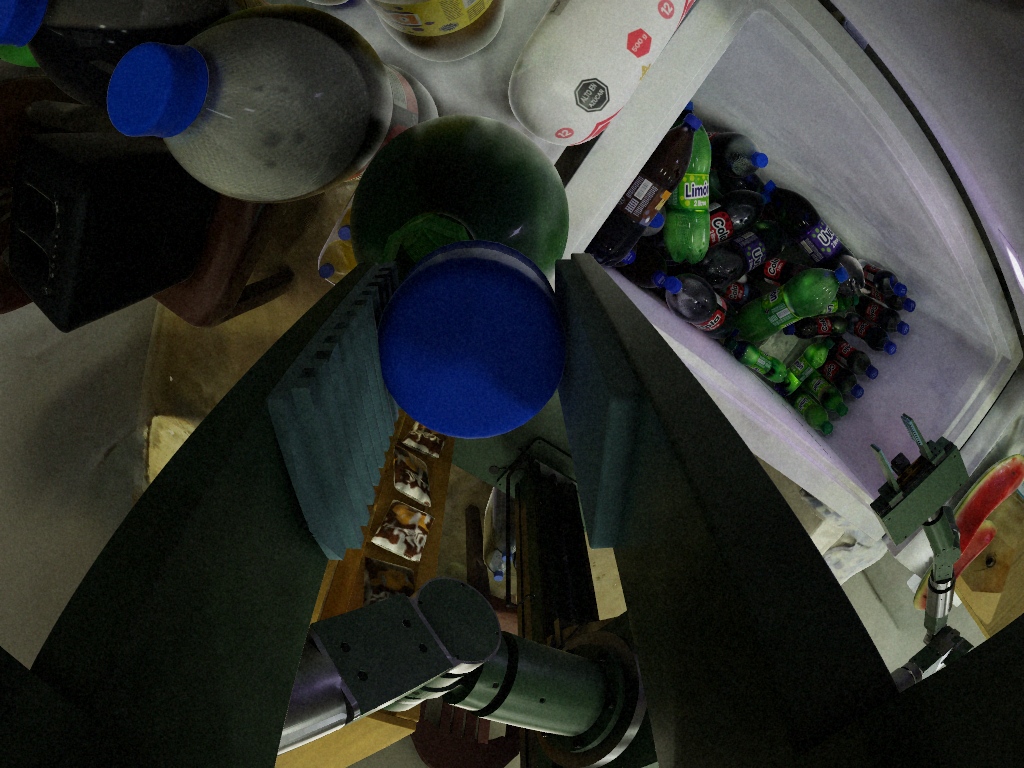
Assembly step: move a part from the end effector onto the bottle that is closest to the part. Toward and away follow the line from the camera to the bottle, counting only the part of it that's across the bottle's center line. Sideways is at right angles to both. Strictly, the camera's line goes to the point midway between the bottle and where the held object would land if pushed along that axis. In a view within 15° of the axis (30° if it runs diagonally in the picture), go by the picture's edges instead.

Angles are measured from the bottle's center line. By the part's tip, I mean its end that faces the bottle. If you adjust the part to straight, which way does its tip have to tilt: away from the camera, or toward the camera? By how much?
Toward the camera, 5 degrees
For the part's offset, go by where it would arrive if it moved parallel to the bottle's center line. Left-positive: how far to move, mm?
15 mm
